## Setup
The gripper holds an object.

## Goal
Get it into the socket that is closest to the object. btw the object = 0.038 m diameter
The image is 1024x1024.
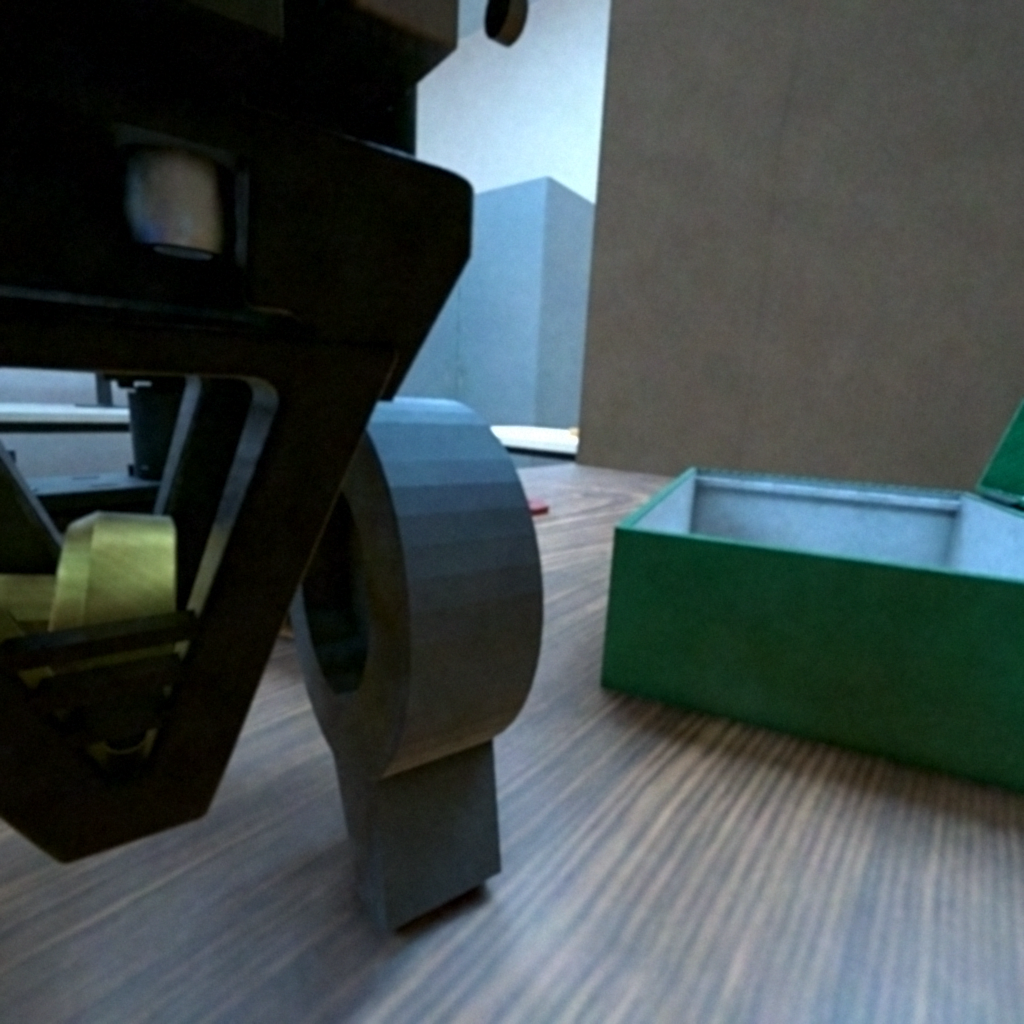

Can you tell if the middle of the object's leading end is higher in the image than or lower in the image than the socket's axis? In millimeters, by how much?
Lower, 6 mm
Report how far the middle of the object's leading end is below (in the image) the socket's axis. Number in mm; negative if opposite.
+6
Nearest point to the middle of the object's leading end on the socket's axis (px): (155, 609)
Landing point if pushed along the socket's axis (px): (338, 616)
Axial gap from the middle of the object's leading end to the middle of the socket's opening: 27 mm
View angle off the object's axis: 85.8°
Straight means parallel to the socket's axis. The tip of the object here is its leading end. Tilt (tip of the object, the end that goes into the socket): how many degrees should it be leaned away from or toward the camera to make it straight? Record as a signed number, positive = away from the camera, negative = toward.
-2.5°
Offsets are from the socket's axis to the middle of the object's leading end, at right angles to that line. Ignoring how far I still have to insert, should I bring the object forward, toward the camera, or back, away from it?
I should bring it back.
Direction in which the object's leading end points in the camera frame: [0.81, 0.08, 0.58]
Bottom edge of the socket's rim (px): (342, 700)
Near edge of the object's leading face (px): (172, 650)
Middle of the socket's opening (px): (328, 584)
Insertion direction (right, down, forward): [0.82, -0.07, 0.57]
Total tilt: 8.6°
